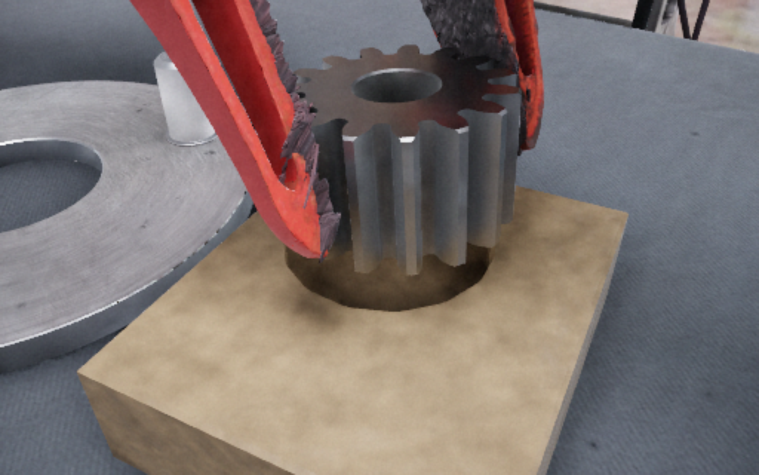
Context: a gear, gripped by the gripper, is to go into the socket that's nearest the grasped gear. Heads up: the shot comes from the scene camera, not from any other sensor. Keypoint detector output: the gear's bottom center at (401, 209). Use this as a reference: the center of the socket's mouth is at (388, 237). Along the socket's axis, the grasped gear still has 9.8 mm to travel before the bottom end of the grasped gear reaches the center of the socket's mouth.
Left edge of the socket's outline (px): (283, 237)
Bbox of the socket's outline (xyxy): [283, 181, 495, 310]
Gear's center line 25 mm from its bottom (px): (396, 86)
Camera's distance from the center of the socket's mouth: 13.6 cm
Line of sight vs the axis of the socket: 52.6°
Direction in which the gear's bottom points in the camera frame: [0.06, 0.82, 0.56]
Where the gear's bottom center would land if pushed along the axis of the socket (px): (401, 249)
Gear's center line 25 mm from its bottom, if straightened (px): (402, 89)
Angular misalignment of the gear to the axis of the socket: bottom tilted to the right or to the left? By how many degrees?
Right, 2.5°
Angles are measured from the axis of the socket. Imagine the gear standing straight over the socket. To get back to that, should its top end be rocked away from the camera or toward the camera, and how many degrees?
Toward the camera, 2.9 degrees.
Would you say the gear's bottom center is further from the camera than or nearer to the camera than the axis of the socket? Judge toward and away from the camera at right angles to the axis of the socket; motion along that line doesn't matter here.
Nearer
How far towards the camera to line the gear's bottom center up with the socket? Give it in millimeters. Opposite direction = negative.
-3.8
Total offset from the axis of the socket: 4.6 mm
